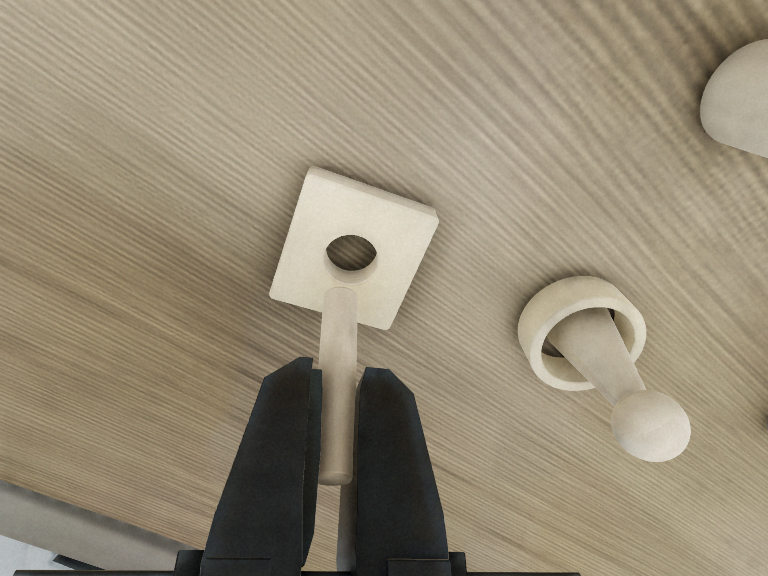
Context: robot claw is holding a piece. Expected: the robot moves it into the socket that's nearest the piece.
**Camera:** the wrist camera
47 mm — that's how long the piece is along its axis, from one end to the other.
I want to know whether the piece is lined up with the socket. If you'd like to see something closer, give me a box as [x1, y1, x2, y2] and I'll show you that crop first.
[210, 160, 480, 430]
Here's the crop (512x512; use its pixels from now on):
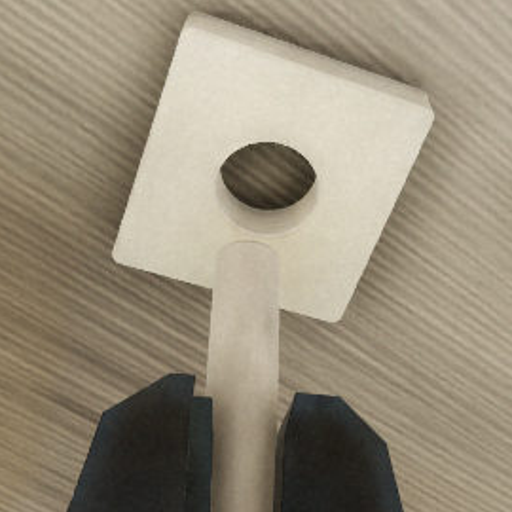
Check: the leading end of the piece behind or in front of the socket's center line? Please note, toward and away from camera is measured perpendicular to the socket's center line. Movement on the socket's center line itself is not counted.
in front
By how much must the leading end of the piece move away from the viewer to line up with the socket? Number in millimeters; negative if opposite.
4.1
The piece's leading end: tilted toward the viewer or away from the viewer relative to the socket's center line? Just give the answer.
toward
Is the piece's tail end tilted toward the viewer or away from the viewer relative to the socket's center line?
away
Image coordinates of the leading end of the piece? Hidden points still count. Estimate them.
[248, 257]
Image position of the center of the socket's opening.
[267, 191]
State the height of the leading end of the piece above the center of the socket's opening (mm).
29.8
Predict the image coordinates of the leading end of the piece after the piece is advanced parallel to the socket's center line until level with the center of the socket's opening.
[256, 167]
